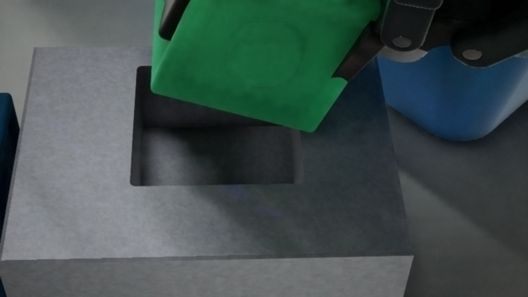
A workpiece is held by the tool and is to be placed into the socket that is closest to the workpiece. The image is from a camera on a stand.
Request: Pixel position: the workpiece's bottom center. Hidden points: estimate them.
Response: (232, 54)
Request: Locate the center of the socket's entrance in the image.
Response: (216, 121)
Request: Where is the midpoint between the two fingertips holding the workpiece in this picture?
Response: (249, 44)
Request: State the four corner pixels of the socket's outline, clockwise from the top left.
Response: (136, 65), (293, 64), (305, 183), (129, 186)
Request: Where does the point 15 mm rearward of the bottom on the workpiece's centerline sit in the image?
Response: (249, 22)
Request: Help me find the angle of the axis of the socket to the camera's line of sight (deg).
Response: 43.2
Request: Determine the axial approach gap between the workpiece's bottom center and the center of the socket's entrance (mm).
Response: 19.5
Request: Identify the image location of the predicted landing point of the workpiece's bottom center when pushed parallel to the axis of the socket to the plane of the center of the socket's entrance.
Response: (232, 96)
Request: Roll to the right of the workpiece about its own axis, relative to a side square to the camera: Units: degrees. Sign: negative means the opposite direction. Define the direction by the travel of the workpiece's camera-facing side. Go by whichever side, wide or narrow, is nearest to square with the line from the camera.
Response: 20.2
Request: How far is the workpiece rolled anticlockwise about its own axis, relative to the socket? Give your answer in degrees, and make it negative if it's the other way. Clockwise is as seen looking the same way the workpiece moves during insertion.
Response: -0.3
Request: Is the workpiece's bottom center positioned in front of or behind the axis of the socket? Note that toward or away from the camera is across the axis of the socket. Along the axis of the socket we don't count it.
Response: behind
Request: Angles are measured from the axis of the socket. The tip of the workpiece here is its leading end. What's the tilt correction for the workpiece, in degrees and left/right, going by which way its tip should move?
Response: 21.0° right
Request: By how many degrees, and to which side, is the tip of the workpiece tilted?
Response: 21.0° to the left
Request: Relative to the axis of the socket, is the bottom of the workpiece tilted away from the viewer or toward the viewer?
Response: away
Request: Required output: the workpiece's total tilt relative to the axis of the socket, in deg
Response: 21.0
